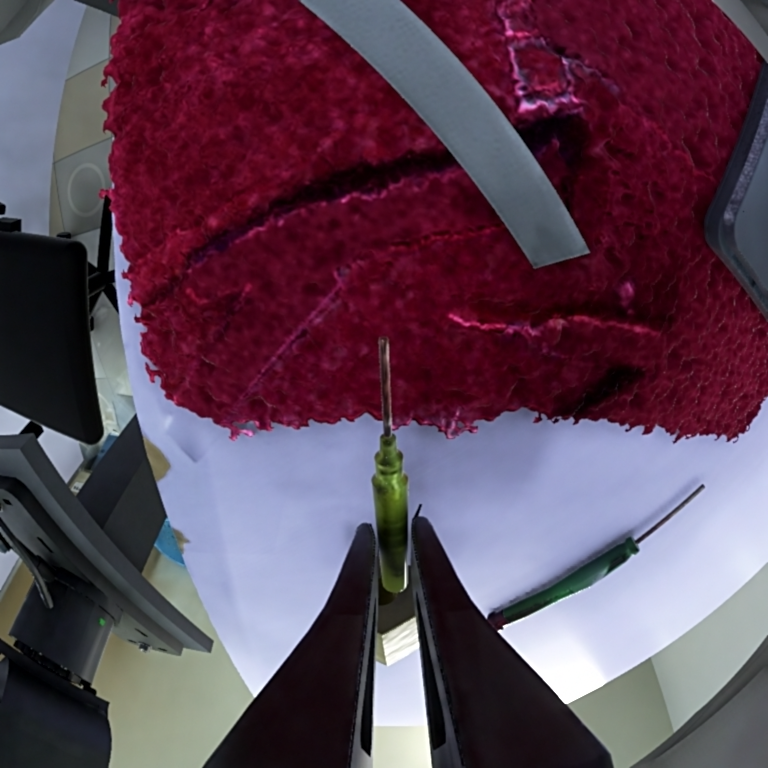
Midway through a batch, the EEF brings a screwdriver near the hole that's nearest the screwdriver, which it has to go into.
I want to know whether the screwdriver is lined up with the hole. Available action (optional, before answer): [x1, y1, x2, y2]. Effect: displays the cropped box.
[320, 530, 450, 660]
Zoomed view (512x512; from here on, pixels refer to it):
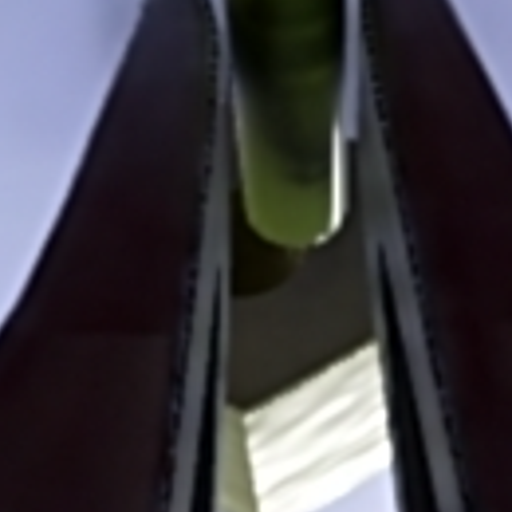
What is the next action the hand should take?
Swing the screwdriver's rear end 3 deg toward the camera, pivoting on its leading end. Shift the screwdriver 5 mm left and 4 mm away from the camera. Then guide it straight in.
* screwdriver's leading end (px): x=296, y=208
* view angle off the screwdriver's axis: 31 deg
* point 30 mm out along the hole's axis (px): x=216, y=66
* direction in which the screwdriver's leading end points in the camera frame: [0.05, 0.88, 0.48]
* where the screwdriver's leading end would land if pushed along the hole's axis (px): x=300, y=276
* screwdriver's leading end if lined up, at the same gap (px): x=230, y=173
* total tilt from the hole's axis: 3 deg
